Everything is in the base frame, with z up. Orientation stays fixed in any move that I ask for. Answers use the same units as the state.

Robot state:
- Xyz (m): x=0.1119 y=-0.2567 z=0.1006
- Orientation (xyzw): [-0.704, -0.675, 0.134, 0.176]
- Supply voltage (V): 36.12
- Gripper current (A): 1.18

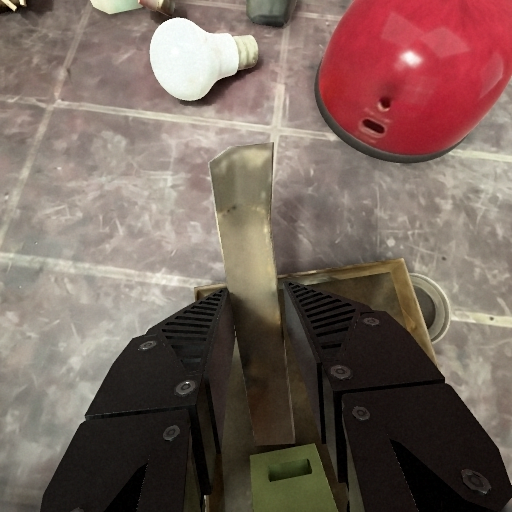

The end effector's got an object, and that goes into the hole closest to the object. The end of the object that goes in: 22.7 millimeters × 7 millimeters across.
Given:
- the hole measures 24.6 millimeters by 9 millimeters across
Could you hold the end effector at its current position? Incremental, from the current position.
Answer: x=0.0000 y=0.0000 z=0.0000

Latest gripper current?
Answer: 1.18 A
